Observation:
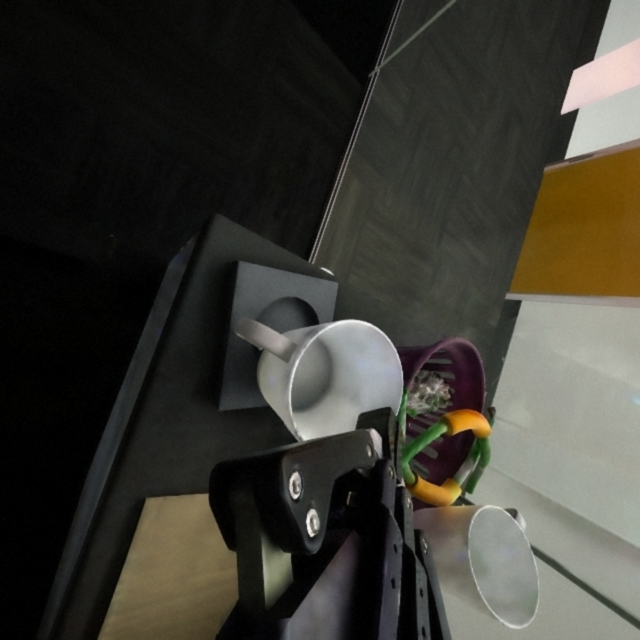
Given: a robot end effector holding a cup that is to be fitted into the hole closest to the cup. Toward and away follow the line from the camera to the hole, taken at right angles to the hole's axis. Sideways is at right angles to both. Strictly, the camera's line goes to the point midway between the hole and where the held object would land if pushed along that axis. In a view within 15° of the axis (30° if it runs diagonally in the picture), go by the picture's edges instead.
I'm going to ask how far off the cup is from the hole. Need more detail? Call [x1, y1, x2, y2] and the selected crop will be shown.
[210, 260, 420, 470]
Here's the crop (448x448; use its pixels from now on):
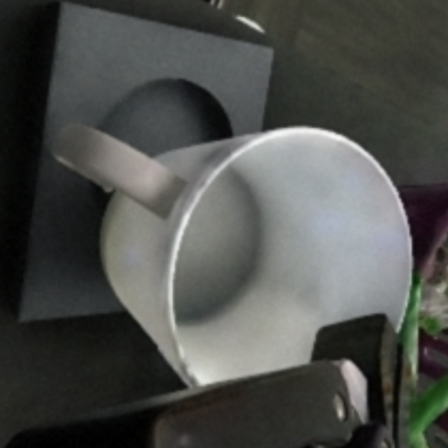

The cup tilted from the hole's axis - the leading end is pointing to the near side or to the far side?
far side

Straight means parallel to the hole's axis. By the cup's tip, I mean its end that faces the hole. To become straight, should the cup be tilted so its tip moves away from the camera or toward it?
It should be tilted so its tip moves toward the camera.

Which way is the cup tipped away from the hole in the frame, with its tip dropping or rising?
dropping

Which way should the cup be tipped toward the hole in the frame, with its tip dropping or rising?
rising

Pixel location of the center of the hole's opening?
(166, 158)

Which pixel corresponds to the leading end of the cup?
(182, 234)

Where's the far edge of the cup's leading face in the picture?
(248, 264)

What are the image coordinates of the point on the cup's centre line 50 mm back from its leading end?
(244, 254)

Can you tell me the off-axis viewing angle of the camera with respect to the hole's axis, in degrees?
29 degrees

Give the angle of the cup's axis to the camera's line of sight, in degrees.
23 degrees

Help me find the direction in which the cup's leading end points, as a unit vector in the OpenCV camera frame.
[-0.46, 0.05, 0.89]

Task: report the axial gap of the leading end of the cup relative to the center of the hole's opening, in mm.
22.5 mm

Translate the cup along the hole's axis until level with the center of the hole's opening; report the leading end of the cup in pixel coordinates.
(156, 218)
